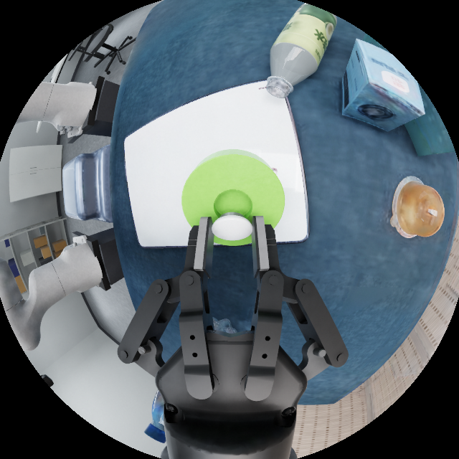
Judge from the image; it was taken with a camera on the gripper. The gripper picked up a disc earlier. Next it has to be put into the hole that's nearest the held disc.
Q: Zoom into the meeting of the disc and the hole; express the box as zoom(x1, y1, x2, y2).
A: zoom(200, 170, 300, 270)
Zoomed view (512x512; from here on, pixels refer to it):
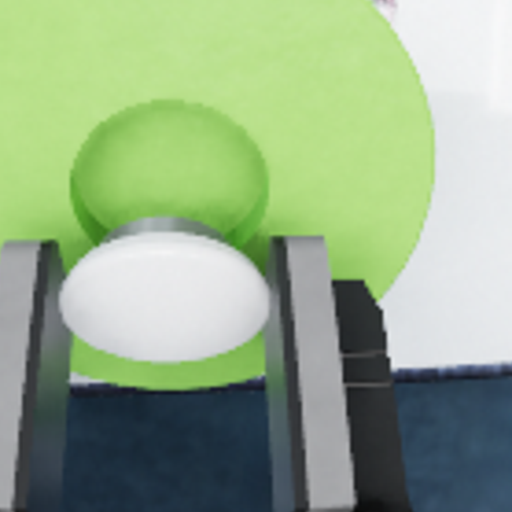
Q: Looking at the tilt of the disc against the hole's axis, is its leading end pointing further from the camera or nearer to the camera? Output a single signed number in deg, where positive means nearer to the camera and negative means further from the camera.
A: 21
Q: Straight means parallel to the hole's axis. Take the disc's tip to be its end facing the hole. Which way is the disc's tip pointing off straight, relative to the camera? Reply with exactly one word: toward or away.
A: toward
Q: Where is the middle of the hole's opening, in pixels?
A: (169, 191)
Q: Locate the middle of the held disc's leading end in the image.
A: (165, 258)
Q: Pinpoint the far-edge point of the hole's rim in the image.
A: (167, 273)
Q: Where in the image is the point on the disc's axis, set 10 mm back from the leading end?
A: (165, 320)
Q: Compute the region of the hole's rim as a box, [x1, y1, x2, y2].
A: [70, 100, 269, 273]
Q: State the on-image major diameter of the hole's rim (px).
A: 199
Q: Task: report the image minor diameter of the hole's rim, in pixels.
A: 172
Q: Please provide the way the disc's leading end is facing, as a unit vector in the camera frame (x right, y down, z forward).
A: [0.01, -0.85, 0.52]
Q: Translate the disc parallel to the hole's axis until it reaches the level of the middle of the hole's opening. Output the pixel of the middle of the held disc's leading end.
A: (166, 189)
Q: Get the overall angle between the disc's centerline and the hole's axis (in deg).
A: 21
